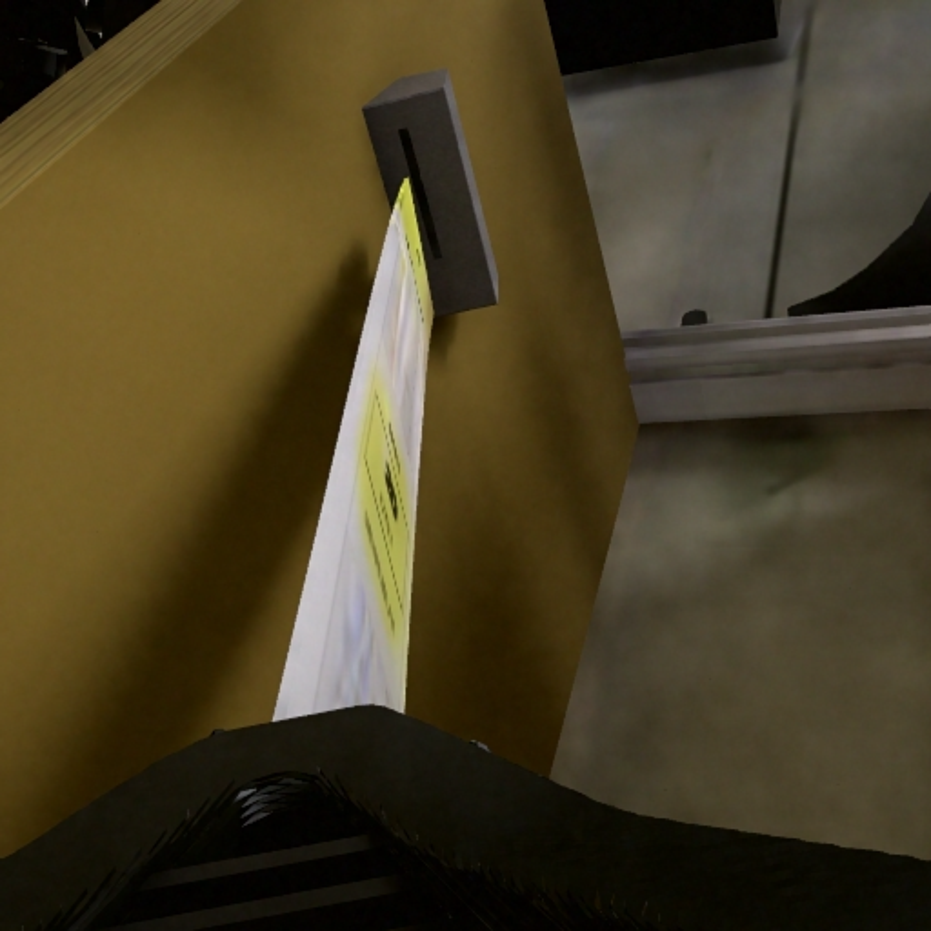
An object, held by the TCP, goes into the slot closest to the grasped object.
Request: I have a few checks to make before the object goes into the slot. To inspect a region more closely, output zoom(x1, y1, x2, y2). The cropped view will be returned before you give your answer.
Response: zoom(120, 110, 630, 620)
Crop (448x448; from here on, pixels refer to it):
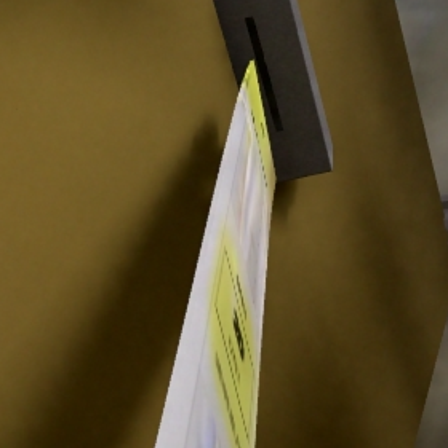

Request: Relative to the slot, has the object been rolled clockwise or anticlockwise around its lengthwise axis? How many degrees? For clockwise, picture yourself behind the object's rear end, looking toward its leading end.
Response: clockwise, 4°

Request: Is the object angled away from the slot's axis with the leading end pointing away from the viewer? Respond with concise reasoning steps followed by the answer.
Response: Leading end at (263, 121)
50 mm back along its center line: (257, 169)
If it were straight, that would be at (252, 190)
The difference has a component of 20.4 px toward the viewer
At about 3.51 px/mm, that's 20.4 / 3.51 = 5.8 mm
Its rear end leans asin(5.8 / 50) = 7° that way, so its leading end points away from the viewer
Answer: yes

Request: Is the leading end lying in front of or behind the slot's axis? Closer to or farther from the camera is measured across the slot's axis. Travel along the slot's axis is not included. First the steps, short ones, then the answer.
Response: Leading end at (263, 121), slot at (265, 76)
Gap along the axis ≈ 21.1 mm
Pushed straight in, it lands at (267, 98)
Its miss has a component of 21.3 px away from the viewer
Scale that way ≈ 2.99 px/mm
Offset = 21.3 / 2.99 = 7.1 mm
Answer: behind

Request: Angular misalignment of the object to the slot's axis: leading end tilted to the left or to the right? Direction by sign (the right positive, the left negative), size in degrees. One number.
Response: -1

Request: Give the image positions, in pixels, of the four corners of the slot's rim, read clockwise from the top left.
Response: (244, 18), (253, 16), (284, 130), (275, 131)

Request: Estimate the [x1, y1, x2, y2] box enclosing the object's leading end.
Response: [250, 60, 275, 178]

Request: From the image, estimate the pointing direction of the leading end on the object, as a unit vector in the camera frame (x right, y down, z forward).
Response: [-0.01, -0.43, 0.90]

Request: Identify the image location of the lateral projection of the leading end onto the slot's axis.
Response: (260, 98)

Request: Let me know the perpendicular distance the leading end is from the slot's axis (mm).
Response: 7.4 mm
